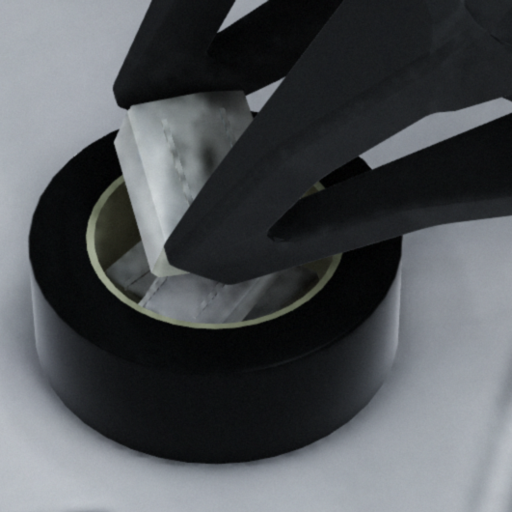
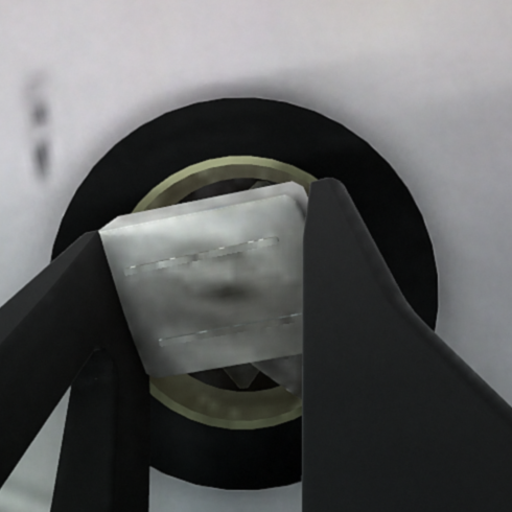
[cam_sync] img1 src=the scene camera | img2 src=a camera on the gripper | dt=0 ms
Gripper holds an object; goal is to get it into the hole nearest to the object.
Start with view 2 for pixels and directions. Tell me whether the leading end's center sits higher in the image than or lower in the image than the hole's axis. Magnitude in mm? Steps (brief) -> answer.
Leading end at (235, 266), hole at (240, 291)
Gap along the axis ≈ 8.7 mm
Pushed straight in, it lands at (237, 265)
Its miss has a component of 26.2 px toward the top of the picture
Scale that way ≈ 6.91 px/mm
Offset = 26.2 / 6.91 = 3.8 mm
So: 3.8 mm higher
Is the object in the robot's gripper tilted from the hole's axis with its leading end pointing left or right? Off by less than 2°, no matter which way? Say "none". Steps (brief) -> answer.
Leading end at (235, 266)
10 mm back along its center line: (220, 293)
If it were straight, that would be at (231, 269)
The difference has a component of 11.7 px left
At about 8.37 px/mm, that's 11.7 / 8.37 = 1.4 mm
Its back end leans asin(1.4 / 10) = 8° that way, so its leading end points right
So: Right
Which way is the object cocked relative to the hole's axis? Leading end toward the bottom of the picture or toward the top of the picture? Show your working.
Leading end at (235, 266)
10 mm back along its center line: (220, 293)
If it were straight, that would be at (231, 269)
The difference has a component of 24.2 px toward the bottom of the picture
At about 8.41 px/mm, that's 24.2 / 8.41 = 2.9 mm
Its back end leans asin(2.9 / 10) = 17° that way, so its leading end points toward the top of the picture
So: Up
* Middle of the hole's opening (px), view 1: (215, 234)
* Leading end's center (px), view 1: (190, 196)
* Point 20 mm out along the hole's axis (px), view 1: (214, 138)
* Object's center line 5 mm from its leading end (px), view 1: (199, 177)
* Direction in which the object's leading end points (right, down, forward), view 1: [-0.31, 0.57, 0.76]
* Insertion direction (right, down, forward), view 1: [-0.02, 0.69, 0.73]
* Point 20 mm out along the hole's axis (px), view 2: (234, 302)
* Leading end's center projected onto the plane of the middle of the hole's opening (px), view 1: (191, 237)
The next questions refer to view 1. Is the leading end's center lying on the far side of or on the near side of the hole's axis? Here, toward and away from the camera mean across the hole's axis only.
Near side
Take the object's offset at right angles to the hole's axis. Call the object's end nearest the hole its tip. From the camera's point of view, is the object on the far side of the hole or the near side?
The near side
